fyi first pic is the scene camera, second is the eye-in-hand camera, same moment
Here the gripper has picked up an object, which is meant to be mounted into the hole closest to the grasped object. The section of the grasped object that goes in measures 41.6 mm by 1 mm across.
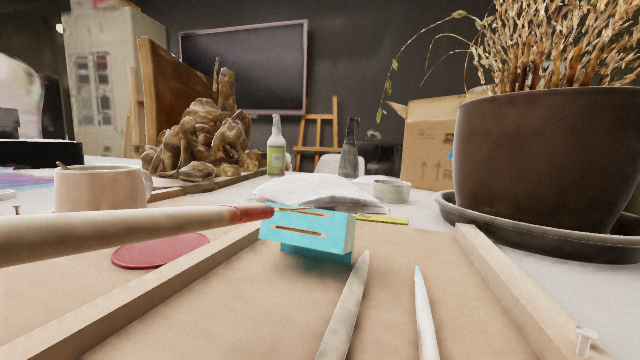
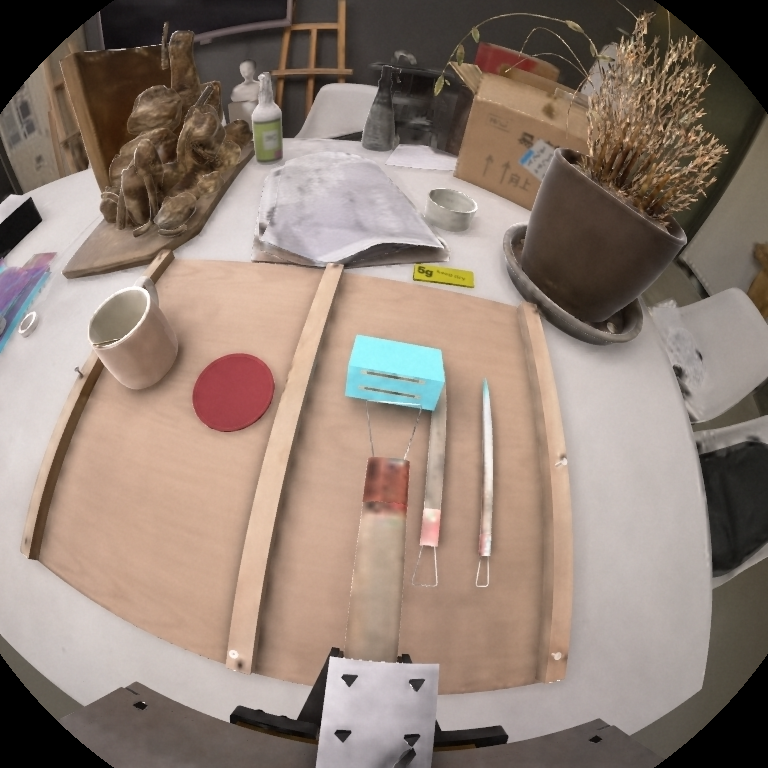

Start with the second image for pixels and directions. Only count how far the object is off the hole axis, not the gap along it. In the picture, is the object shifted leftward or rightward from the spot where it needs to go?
It's shifted rightward.
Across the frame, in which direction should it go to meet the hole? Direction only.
left
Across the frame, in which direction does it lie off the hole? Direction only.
right
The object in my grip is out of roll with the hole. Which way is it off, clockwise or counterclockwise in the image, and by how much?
Counterclockwise, by 7°.
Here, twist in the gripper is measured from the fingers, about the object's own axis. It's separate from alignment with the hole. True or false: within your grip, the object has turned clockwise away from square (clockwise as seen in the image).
False
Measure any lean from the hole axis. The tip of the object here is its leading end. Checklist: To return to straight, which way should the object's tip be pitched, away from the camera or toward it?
The tip should be pitched 9° away from the camera.
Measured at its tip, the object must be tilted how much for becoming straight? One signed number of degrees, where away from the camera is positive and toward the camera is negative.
+9°
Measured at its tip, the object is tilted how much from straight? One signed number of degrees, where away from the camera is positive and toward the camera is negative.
-9°
